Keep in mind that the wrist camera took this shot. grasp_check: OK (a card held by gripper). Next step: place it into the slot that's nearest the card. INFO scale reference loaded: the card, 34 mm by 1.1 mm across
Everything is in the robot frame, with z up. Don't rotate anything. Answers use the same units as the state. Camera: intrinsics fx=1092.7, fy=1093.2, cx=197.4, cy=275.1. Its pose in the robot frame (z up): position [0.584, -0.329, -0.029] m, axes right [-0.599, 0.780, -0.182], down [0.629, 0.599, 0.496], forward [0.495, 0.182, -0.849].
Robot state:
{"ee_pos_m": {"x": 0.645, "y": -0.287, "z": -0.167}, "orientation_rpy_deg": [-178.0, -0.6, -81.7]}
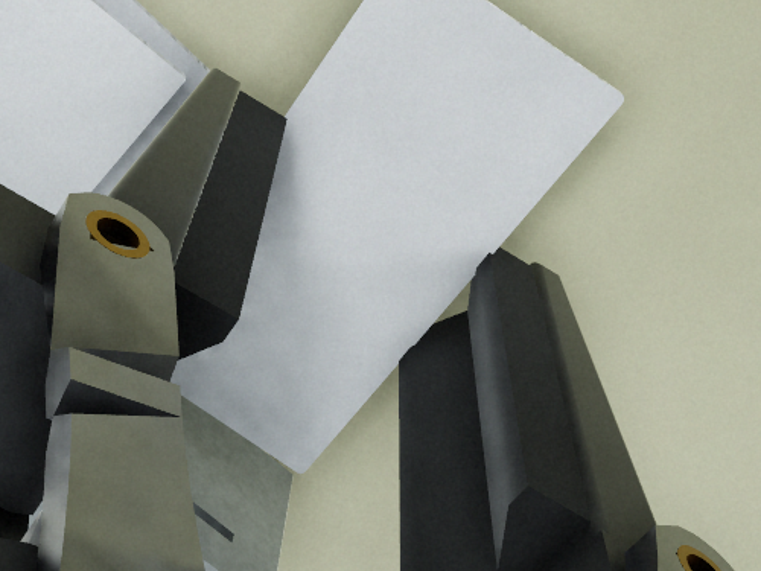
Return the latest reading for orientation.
[-178.0, -0.6, -81.7]
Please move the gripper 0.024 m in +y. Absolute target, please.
{"x": 0.645, "y": -0.263, "z": -0.167}
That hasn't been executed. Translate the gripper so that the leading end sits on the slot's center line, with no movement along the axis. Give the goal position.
{"x": 0.645, "y": -0.289, "z": -0.160}
